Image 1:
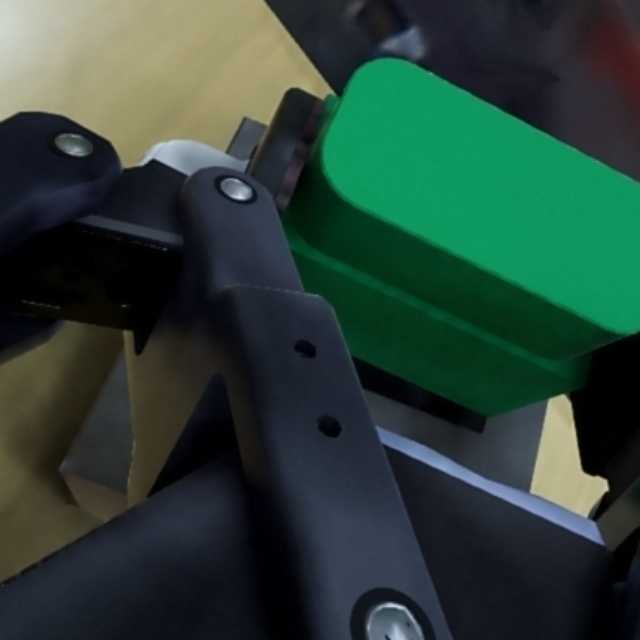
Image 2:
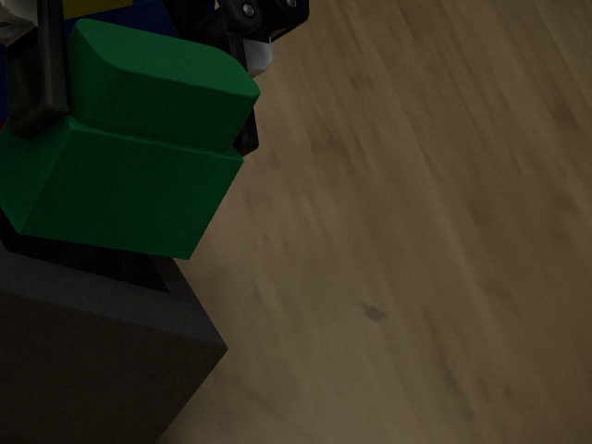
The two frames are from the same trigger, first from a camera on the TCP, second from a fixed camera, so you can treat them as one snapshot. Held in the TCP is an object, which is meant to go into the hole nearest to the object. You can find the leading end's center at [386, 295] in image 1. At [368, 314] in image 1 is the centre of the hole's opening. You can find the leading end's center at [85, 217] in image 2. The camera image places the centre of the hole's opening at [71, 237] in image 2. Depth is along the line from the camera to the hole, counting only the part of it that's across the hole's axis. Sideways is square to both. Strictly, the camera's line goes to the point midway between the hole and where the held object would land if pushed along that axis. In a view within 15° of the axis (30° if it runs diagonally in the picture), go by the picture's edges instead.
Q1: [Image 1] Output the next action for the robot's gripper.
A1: Swing the object's back end 7° left, pivoting on its leading end. Shift the object 1.3 mm left and 1.9 mm towards the camera. Then guide it straight in.
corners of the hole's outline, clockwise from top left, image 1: [261, 202], [515, 303], [482, 435], [203, 326]
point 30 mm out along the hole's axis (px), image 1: [401, 260]
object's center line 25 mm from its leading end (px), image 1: [429, 259]
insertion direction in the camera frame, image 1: [-0.25, 0.47, 0.84]
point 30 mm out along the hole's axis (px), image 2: [125, 163]
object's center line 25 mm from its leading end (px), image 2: [121, 149]
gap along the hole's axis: 9.4 mm
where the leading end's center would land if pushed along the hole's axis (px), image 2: [68, 240]
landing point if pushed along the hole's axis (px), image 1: [377, 310]
